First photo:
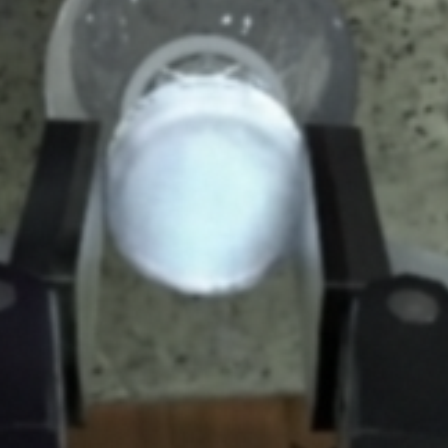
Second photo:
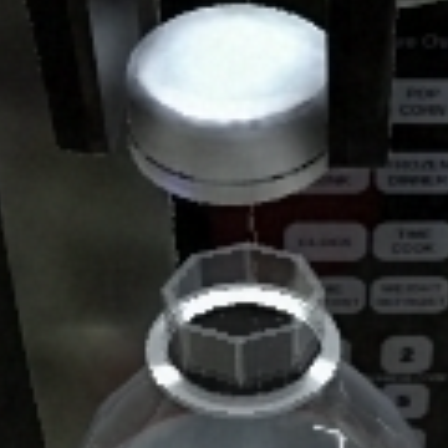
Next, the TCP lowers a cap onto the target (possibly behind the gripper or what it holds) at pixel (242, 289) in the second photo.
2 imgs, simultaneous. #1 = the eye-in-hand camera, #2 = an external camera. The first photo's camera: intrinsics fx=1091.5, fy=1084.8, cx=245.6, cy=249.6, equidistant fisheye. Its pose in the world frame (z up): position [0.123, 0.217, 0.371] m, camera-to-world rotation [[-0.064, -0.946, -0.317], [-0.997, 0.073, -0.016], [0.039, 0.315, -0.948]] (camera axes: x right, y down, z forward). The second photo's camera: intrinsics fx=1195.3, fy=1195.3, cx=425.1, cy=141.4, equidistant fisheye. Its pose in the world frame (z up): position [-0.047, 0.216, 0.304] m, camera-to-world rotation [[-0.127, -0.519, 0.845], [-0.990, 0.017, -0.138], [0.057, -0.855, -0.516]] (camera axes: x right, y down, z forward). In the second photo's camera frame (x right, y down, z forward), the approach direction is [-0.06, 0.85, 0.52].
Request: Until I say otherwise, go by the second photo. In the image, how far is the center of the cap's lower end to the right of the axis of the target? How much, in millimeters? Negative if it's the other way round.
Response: -0.2
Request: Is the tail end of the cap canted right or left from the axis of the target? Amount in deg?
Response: 1.3° left
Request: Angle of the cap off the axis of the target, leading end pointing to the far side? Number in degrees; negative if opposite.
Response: 8.1
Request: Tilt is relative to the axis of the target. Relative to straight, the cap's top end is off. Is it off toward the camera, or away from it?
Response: toward
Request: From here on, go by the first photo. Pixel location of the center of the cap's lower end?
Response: [206, 172]
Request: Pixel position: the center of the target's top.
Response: [206, 132]
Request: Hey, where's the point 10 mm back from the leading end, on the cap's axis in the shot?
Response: [206, 202]
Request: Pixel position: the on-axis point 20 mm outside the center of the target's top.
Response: [207, 161]
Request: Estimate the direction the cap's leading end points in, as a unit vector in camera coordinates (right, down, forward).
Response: [-0.03, -0.45, 0.89]
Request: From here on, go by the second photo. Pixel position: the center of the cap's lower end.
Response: [236, 134]
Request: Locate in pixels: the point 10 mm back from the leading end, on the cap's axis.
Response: [232, 71]
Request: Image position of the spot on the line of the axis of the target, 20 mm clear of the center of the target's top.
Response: [238, 170]
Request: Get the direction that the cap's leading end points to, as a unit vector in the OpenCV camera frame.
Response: [-0.05, 0.77, 0.63]
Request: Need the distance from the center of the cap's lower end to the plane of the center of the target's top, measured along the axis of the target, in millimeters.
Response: 25.7
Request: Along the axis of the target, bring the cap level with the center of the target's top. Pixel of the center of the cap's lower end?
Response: [241, 290]
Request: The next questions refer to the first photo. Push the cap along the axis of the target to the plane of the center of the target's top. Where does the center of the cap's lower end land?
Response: [205, 133]
